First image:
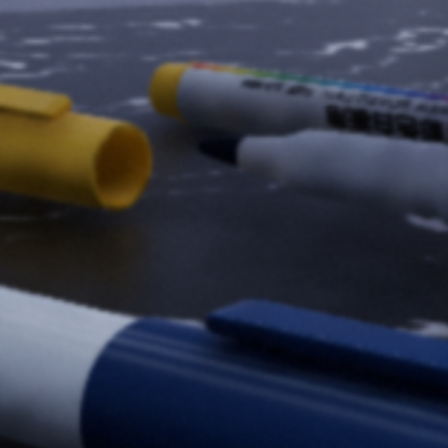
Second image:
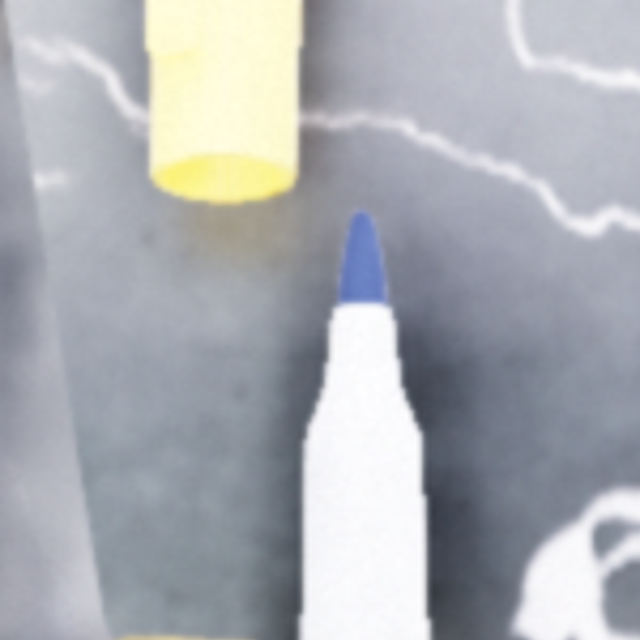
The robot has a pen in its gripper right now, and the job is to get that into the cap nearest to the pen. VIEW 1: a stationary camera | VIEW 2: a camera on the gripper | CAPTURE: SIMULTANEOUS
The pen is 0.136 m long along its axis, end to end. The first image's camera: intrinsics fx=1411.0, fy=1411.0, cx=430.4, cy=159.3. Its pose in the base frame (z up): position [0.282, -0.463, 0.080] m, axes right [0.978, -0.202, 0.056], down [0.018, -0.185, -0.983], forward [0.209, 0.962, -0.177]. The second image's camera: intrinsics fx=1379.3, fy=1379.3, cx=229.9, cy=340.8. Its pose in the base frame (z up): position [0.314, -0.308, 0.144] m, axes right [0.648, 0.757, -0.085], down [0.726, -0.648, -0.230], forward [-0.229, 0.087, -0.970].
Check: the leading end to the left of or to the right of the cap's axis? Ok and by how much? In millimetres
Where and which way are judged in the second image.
Right, 10 mm
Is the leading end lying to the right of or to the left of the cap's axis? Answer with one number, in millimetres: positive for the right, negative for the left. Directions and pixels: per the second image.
10
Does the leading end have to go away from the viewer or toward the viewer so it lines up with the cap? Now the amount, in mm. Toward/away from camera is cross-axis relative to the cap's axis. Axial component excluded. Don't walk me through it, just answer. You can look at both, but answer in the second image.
Away, 2 mm
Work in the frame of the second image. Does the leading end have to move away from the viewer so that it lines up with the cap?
Yes
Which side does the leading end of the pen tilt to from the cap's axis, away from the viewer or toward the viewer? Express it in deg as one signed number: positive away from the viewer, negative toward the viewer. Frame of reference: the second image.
1.1
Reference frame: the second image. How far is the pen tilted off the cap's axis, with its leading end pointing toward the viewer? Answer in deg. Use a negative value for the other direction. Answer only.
-1.1
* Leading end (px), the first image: (198,146)
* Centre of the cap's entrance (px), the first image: (122,167)
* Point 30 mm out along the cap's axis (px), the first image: (328,206)
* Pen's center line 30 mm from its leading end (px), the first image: (403,176)
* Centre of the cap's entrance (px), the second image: (223,179)
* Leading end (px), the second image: (361,210)
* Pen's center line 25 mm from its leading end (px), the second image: (364,560)
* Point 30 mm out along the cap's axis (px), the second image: (215,587)
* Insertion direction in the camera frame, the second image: [0.02, -0.97, 0.22]
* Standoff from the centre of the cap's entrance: 3 mm
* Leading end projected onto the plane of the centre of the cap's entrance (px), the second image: (361,169)
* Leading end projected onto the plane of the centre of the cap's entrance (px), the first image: (178,142)
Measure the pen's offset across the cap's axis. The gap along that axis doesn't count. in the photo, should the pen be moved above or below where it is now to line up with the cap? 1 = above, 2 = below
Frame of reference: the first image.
2
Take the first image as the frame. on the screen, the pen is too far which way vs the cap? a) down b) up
b
